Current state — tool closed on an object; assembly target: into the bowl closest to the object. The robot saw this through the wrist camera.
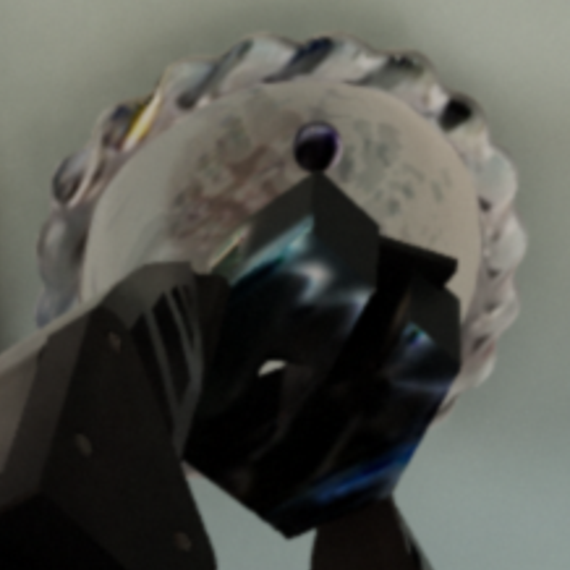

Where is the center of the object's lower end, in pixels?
(311, 334)
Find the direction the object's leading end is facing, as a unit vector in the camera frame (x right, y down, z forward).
[0.09, -0.57, 0.82]
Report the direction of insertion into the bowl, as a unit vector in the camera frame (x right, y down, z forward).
[-0.16, -0.44, 0.88]
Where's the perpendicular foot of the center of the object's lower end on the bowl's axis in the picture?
(305, 335)
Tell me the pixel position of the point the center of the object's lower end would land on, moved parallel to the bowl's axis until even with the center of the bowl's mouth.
(293, 280)
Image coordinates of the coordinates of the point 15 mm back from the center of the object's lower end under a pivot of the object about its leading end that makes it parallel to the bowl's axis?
(326, 378)
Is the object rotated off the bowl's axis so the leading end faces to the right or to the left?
Right
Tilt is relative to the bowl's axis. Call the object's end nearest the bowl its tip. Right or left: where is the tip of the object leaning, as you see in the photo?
right
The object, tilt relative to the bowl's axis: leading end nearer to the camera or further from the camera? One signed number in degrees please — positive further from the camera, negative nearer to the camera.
-5
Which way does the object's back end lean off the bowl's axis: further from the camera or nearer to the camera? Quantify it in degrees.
Further, 5°
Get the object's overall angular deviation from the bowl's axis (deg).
17°
